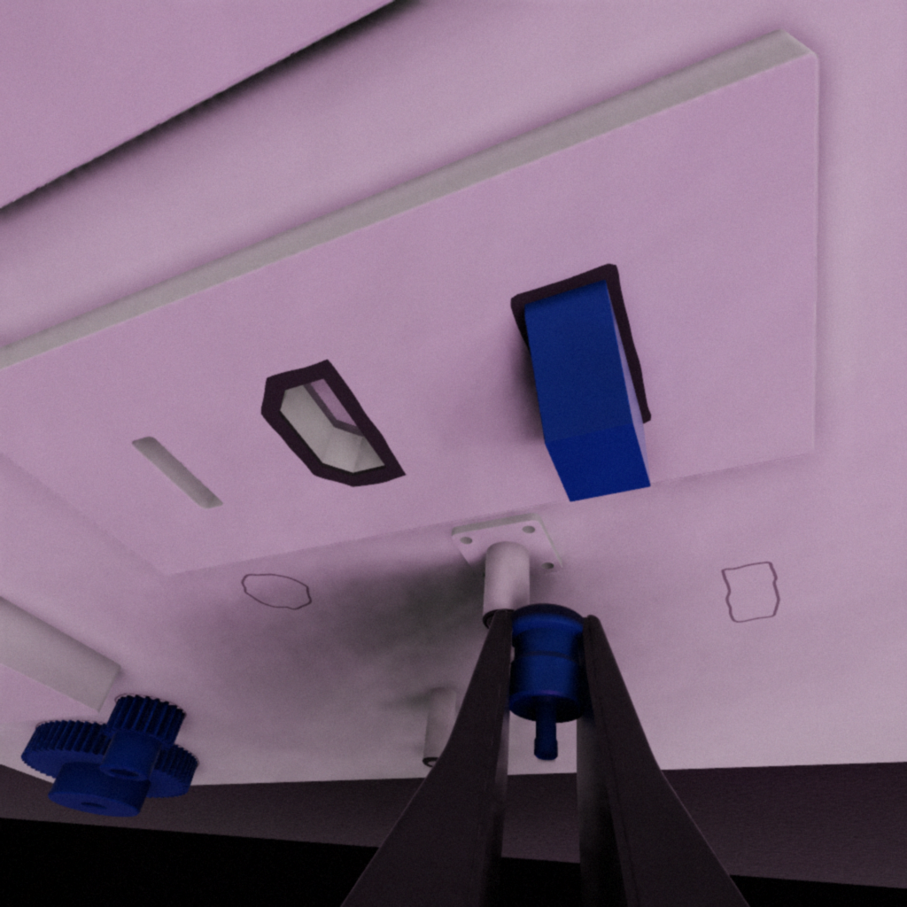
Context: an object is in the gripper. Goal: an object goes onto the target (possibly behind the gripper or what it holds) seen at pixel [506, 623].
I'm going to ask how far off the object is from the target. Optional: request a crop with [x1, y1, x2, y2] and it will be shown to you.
[400, 510, 660, 770]
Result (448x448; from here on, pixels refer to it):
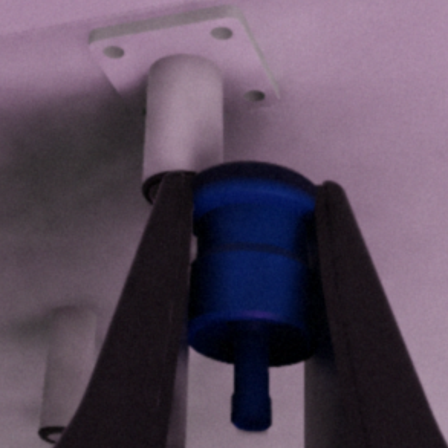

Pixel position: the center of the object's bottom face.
(252, 193)

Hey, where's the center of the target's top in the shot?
(182, 195)

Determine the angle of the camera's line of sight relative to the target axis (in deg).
62°

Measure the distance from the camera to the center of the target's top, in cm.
10.9 cm

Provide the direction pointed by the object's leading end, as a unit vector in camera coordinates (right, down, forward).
[0.11, -0.72, 0.68]

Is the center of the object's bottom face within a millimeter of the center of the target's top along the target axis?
Yes

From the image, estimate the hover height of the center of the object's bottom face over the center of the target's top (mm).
1 mm

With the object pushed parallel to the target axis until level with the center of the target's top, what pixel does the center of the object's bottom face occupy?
(251, 189)

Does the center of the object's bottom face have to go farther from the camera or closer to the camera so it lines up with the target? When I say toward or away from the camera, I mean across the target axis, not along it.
Farther

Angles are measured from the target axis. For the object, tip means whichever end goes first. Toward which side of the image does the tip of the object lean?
Right

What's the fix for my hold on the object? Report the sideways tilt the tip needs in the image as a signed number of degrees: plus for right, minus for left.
-2°

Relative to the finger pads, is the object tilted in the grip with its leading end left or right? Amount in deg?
0°

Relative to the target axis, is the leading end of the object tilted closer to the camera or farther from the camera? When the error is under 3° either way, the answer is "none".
none

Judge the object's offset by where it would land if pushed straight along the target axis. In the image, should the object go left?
Yes

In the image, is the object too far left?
No
